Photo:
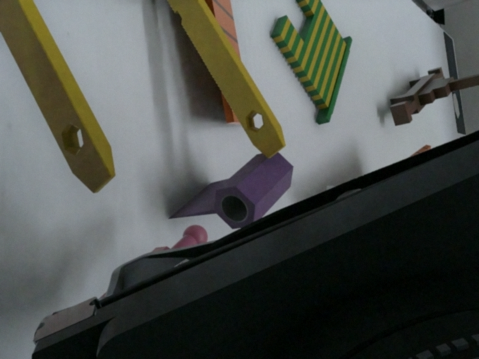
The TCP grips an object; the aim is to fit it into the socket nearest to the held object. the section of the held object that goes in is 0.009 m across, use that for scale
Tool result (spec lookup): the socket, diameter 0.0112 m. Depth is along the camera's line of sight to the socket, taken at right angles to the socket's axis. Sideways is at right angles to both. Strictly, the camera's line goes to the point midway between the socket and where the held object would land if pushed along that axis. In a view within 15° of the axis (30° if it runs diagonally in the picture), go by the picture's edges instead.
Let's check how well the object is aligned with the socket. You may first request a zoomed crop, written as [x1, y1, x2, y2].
[170, 150, 280, 260]
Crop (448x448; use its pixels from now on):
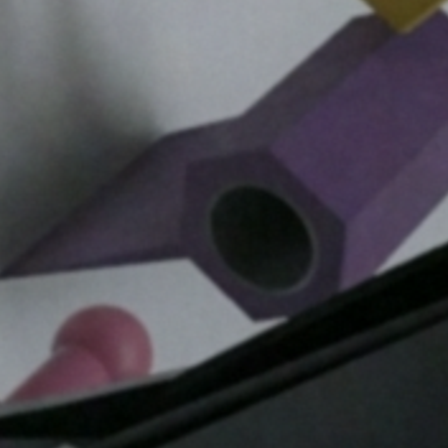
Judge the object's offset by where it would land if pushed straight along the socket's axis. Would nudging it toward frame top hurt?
Yes
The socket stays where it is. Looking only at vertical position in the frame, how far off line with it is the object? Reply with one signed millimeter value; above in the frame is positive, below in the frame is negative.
+2.4 mm
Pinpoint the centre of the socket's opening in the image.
(261, 238)
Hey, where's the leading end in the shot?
(128, 329)
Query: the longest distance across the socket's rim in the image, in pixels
117 px
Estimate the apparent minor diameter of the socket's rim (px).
86 px
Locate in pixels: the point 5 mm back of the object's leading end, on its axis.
(98, 358)
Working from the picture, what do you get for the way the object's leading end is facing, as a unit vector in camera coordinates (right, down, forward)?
[0.48, -0.43, 0.76]
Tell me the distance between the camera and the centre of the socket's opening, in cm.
22.0 cm
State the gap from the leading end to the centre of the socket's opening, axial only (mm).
20.5 mm
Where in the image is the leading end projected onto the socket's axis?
(148, 347)
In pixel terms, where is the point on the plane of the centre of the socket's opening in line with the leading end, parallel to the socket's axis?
(242, 221)
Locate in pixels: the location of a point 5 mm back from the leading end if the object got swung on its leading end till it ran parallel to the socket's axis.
(98, 358)
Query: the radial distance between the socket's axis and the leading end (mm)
2.4 mm
